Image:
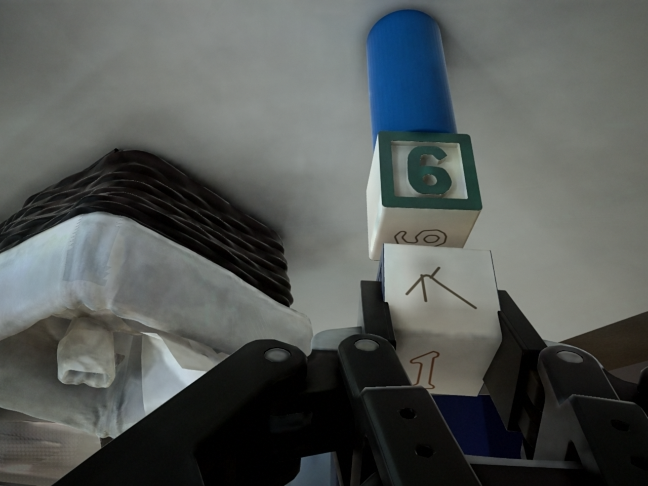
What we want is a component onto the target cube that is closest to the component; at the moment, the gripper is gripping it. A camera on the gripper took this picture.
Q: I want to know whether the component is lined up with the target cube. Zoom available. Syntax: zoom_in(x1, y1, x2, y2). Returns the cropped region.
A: zoom_in(290, 190, 540, 440)
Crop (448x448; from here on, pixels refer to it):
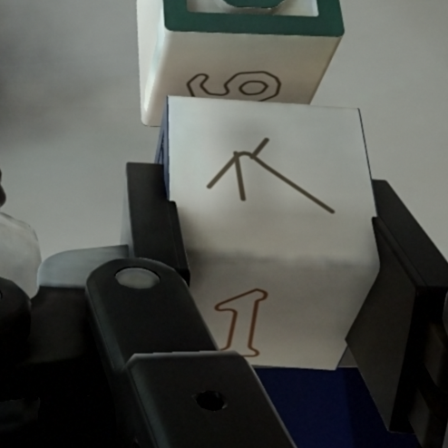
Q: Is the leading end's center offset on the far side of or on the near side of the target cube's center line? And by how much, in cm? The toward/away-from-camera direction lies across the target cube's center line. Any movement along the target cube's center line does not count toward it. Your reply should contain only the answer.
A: far side, 0.2 cm
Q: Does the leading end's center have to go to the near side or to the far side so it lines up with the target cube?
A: near side
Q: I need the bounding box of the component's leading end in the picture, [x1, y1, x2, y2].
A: [145, 92, 359, 217]
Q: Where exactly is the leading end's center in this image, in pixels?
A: (245, 158)
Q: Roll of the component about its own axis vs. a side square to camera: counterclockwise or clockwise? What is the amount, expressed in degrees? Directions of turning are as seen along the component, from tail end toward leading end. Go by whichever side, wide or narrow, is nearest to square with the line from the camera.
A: clockwise, 14 degrees
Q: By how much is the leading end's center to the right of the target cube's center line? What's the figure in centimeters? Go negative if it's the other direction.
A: 0.0
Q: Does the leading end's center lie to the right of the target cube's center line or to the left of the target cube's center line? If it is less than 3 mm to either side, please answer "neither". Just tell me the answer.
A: neither
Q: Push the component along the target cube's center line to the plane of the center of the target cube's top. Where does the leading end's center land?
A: (238, 90)
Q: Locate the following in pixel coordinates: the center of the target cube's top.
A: (237, 85)
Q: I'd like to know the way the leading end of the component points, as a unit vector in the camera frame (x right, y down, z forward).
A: [0.04, -0.74, 0.67]
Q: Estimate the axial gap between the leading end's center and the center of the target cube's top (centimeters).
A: 1.4 cm
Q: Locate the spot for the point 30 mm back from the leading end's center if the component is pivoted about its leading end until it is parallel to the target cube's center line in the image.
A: (263, 332)
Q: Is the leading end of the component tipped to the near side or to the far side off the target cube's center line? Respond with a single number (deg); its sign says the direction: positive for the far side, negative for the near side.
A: 11
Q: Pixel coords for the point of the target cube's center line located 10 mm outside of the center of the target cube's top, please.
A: (242, 135)
